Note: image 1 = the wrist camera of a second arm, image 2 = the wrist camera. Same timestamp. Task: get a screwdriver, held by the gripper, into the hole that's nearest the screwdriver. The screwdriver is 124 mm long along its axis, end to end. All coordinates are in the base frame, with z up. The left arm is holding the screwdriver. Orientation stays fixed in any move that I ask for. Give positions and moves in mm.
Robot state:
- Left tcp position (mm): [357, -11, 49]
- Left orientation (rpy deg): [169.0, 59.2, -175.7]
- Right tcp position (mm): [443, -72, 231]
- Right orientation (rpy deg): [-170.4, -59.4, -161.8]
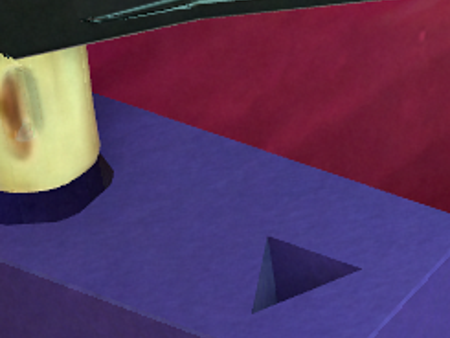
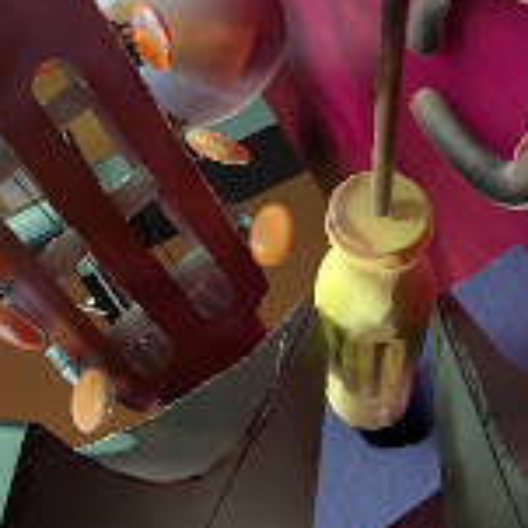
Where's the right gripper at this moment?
[443, -72, 231]

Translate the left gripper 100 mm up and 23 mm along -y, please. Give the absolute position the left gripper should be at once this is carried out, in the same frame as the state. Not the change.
[357, -34, 149]
